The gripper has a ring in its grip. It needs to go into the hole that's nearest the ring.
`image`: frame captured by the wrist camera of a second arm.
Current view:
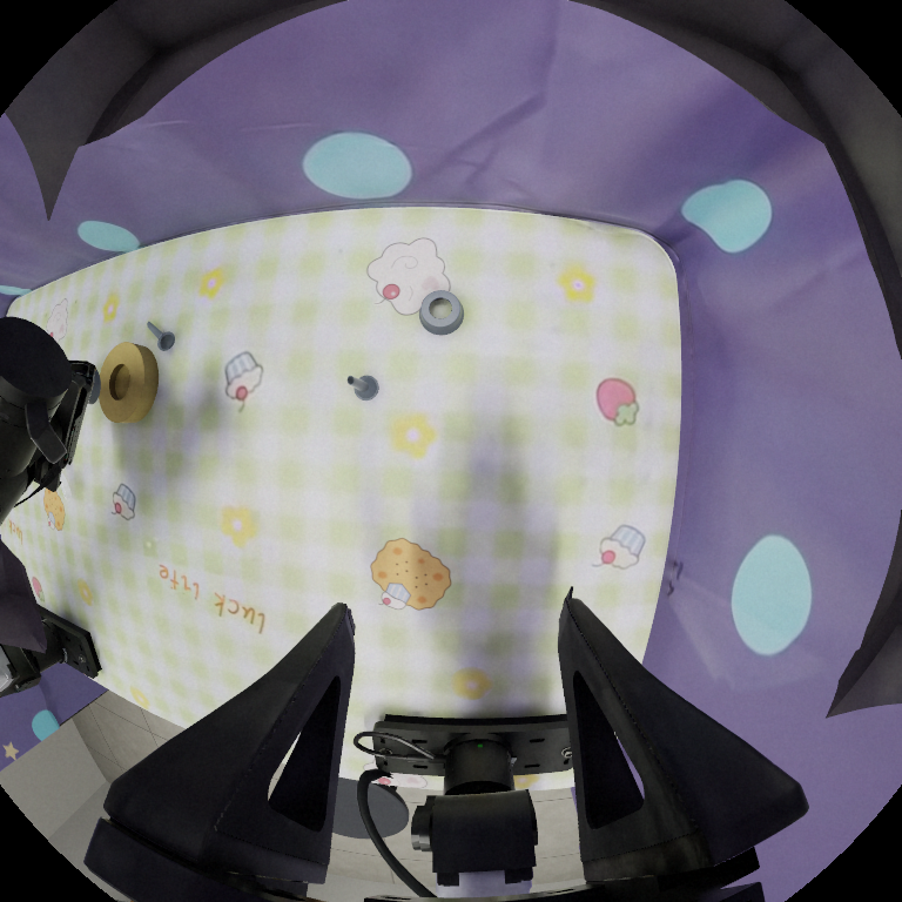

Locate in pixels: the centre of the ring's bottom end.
(91, 385)
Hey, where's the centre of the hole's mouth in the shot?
(119, 381)
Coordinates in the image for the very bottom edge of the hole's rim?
(116, 400)
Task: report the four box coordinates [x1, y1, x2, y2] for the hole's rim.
[109, 363, 129, 400]
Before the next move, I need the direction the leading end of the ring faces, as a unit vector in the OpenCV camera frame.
[0.06, -0.16, 0.99]
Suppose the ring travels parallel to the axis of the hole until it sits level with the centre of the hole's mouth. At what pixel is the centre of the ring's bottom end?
(117, 388)
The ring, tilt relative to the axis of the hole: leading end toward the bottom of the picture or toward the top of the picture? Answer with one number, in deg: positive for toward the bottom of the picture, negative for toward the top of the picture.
-7
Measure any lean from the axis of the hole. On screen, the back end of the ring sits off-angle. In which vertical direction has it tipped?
Down
